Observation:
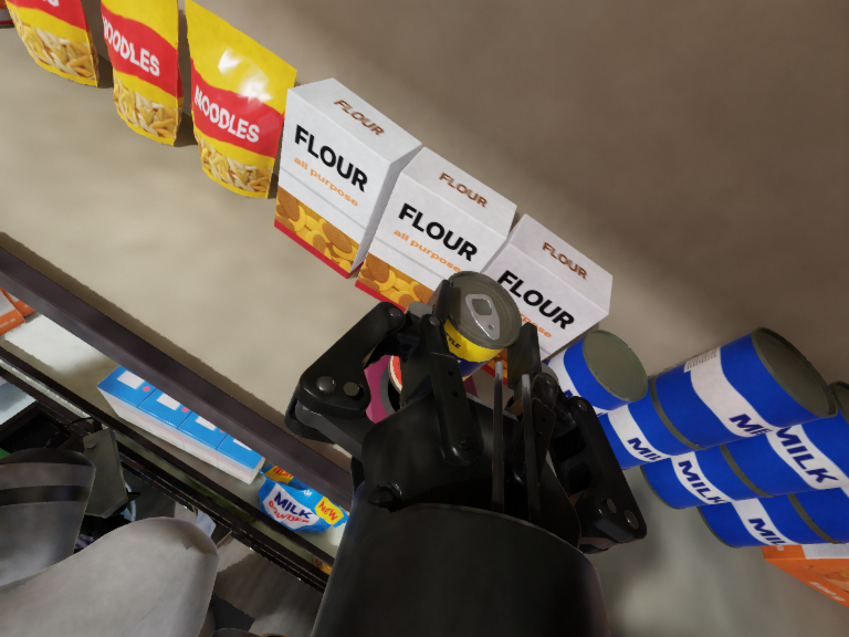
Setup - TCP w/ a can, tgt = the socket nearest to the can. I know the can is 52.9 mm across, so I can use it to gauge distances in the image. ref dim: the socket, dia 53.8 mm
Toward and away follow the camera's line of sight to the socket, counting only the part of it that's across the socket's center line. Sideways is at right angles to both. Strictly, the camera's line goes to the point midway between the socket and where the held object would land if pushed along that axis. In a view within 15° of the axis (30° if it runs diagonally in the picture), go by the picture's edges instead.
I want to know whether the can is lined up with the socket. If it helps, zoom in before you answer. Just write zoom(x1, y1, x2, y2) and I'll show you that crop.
zoom(350, 290, 530, 470)
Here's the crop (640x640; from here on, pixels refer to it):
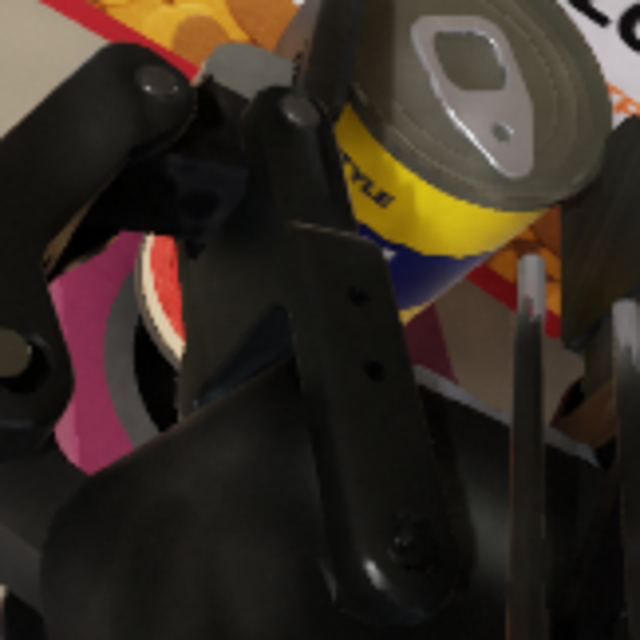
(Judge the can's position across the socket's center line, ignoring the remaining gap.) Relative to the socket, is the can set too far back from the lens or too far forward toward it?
Too far back from the lens, 8 mm.
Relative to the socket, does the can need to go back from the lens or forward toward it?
Forward toward the lens, 8 mm.
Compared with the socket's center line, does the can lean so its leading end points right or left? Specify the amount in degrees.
left, 1°
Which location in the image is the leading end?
(250, 291)
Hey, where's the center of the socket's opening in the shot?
(251, 366)
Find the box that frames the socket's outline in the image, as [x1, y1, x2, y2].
[133, 254, 363, 489]
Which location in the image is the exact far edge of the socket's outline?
(320, 293)
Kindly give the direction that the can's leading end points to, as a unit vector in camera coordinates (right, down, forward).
[-0.41, 0.53, 0.74]
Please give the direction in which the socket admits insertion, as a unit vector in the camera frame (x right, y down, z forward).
[-0.40, 0.53, 0.75]
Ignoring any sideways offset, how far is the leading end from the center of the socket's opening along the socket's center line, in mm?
7 mm
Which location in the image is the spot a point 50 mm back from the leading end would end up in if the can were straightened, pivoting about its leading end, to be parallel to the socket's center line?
(353, 180)
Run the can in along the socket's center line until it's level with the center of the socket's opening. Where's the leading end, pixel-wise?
(237, 305)
